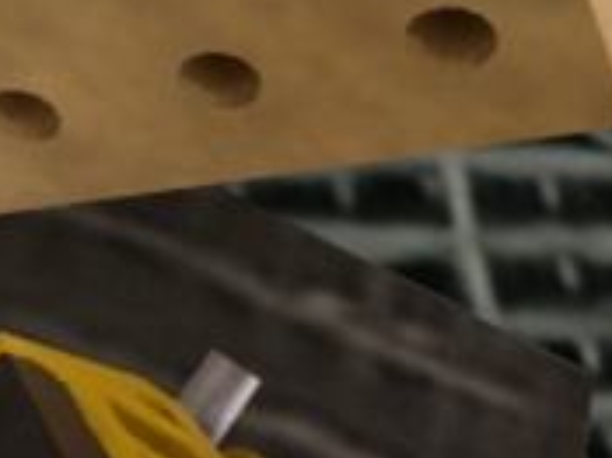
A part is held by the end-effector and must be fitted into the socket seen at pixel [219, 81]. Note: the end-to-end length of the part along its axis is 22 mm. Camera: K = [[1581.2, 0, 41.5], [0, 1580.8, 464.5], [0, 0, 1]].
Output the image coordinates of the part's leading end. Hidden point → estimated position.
(236,365)
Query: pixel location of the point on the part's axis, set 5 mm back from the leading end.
(204,411)
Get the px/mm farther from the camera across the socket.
7.2
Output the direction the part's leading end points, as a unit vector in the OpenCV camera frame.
[0.56, -0.83, -0.08]
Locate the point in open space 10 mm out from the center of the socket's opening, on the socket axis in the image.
(196,169)
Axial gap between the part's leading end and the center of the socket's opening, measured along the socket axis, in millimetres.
23.6 mm
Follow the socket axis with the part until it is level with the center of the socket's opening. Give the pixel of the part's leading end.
(284,154)
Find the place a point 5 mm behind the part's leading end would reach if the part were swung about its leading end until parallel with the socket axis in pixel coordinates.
(225,413)
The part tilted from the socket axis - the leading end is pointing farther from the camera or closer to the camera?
Closer
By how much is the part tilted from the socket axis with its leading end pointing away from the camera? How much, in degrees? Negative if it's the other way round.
-28
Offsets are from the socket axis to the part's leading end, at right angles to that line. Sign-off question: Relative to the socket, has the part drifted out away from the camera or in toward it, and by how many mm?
Out away from the camera, 8.4 mm
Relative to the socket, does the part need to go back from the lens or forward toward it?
Forward toward the lens, 8.4 mm.
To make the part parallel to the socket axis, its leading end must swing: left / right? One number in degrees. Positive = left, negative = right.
21
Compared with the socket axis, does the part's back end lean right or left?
Left
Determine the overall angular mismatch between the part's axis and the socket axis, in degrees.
34
